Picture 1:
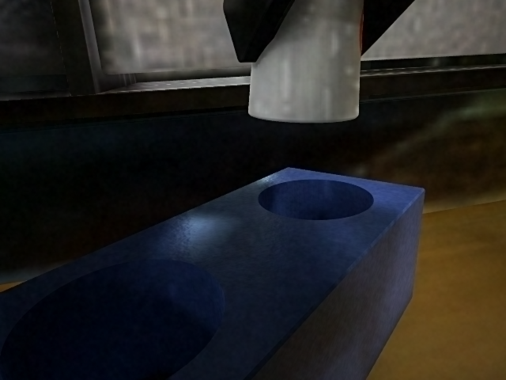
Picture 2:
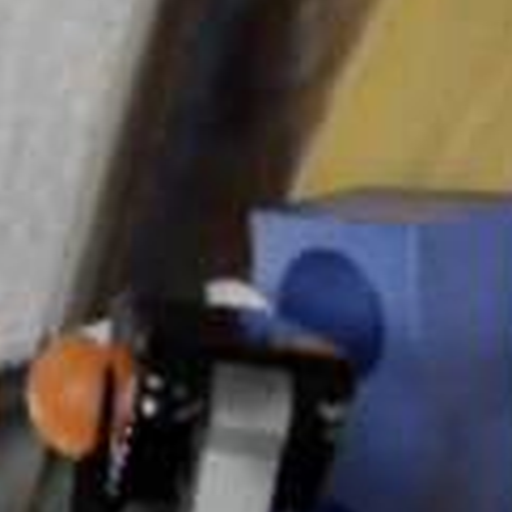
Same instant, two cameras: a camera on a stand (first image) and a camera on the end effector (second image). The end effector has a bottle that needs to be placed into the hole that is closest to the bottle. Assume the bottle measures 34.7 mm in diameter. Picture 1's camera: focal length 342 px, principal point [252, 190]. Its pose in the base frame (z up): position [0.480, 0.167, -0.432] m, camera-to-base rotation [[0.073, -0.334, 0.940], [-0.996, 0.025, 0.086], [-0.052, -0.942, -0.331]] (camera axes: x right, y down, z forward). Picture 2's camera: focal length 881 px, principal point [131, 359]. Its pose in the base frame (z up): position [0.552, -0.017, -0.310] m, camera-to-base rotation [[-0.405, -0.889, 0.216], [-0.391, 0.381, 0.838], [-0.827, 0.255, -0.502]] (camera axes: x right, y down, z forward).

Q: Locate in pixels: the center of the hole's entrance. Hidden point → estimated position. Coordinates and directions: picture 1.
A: [314, 196]
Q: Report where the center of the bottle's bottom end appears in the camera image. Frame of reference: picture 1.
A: [302, 114]
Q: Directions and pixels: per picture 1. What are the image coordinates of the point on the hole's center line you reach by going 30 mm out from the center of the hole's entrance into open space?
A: [314, 107]
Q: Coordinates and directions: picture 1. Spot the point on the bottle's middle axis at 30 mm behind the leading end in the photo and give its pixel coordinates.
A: [307, 10]
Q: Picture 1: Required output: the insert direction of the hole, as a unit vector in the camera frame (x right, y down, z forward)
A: [0.05, 0.94, 0.33]
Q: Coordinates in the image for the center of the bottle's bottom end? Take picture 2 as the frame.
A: [239, 346]
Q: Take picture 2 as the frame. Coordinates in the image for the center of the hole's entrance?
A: [327, 319]
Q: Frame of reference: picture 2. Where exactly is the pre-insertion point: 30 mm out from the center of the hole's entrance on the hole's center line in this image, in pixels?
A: [242, 347]
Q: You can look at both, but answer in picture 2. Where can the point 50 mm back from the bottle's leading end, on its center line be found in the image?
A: [76, 398]
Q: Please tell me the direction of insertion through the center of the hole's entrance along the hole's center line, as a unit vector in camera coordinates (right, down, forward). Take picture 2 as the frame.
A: [0.83, -0.25, 0.50]
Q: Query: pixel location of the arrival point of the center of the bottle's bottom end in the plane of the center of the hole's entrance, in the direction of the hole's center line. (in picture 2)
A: [317, 321]
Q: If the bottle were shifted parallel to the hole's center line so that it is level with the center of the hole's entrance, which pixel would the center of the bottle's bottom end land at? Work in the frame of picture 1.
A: [302, 195]
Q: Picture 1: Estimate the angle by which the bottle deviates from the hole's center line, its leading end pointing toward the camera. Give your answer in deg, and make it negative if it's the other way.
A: 0
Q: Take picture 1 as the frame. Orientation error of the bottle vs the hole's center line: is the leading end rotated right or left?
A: Left
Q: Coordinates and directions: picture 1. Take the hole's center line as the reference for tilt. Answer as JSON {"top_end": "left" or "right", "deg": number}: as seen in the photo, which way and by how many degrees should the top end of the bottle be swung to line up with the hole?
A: {"top_end": "left", "deg": 3}
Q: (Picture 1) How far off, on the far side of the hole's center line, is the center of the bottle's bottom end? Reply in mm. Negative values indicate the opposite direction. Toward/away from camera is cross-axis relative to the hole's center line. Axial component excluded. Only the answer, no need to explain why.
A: 0.9
